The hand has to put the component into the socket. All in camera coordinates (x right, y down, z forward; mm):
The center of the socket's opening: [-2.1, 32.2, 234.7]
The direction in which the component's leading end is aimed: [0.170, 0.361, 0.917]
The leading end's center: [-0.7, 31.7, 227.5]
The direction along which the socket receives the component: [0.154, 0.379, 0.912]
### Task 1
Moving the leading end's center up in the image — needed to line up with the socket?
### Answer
yes
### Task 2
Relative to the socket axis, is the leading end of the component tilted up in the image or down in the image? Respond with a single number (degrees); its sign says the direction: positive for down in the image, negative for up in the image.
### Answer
-1
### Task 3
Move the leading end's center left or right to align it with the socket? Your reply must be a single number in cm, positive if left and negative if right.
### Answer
+0.24
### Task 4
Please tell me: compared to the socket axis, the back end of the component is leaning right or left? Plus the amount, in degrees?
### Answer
left, 1°
